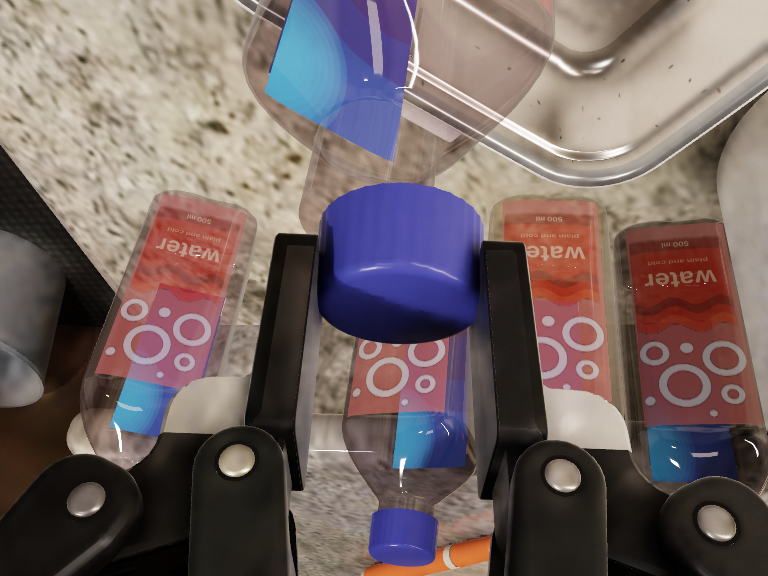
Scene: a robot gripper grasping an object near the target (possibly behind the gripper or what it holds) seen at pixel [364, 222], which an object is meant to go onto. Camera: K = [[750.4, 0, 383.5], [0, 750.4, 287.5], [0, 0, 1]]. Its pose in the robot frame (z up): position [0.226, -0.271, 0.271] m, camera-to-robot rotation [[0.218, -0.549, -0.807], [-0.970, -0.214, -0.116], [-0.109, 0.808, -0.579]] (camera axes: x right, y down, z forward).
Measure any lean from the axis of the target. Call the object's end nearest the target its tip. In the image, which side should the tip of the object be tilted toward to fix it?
Right
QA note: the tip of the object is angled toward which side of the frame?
Left
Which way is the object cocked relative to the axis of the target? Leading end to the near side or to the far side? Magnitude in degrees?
Near side, 6°
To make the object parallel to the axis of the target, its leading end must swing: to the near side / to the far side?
Far side
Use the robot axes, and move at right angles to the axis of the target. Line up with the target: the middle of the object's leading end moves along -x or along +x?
-x
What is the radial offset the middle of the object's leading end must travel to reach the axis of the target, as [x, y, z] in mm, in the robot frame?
[-3.3, 6.8, 0.0]
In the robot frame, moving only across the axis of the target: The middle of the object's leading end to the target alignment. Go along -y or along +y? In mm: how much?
+y, 6.8 mm
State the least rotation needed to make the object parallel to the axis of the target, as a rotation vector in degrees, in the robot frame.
[-5, 5, 0]
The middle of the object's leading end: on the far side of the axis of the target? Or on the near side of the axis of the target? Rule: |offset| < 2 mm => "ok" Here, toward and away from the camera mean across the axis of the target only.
Near side
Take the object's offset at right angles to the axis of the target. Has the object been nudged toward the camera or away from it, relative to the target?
Toward it
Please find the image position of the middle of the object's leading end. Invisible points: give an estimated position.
[401, 232]
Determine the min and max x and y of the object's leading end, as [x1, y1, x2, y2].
[319, 182, 484, 274]
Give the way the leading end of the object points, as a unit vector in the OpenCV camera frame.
[0.04, -0.87, 0.49]
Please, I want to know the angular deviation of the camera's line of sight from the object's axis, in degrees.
56°
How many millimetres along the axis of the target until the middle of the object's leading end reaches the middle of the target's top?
3.1 mm
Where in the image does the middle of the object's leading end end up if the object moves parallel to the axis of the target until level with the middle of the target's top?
[402, 220]
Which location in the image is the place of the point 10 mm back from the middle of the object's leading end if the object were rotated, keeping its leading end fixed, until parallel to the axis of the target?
[395, 275]
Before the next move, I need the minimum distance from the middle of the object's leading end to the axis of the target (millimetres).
7.5 mm
